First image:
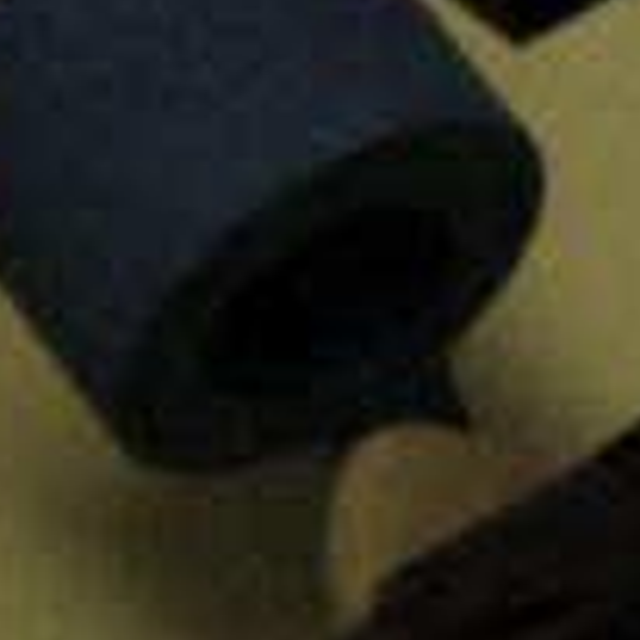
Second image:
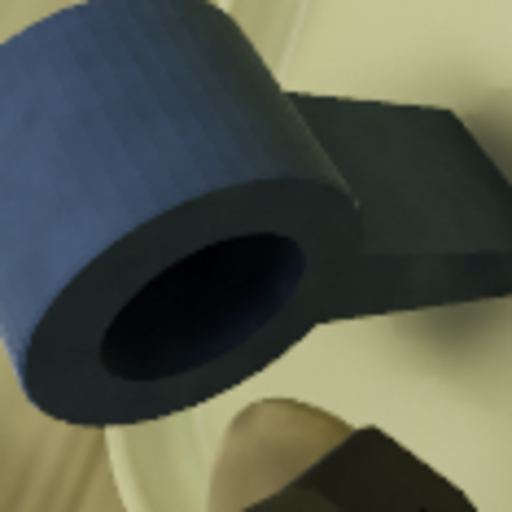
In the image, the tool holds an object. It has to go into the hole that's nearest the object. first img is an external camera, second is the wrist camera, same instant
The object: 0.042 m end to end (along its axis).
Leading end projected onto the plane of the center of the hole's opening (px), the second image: (208, 329)
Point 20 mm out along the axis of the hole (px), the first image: (467, 476)
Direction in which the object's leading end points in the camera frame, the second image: [-0.51, -0.69, 0.51]
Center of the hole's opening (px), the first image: (332, 300)
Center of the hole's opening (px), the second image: (205, 307)

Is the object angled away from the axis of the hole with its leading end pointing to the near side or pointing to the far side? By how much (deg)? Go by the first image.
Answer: Near side, 1°
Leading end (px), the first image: (374, 438)
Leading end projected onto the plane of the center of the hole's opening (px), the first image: (298, 339)

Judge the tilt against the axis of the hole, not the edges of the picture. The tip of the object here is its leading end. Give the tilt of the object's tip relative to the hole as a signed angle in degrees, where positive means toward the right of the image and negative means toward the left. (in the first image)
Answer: +5°

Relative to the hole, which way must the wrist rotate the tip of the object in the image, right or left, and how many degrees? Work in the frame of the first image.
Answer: Left, 5 degrees
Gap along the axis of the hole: 11.3 mm

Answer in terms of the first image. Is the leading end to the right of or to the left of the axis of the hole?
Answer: Left

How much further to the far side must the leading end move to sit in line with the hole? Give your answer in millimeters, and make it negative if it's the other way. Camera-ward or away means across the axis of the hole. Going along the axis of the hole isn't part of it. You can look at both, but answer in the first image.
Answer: -2.0
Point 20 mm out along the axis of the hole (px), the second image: (284, 453)
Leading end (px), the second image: (249, 407)
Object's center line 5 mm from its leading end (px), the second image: (269, 446)
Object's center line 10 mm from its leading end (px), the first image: (434, 533)

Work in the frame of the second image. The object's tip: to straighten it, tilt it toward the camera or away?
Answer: Away, by 4°.

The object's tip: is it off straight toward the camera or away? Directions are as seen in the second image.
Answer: Toward, by 4°.
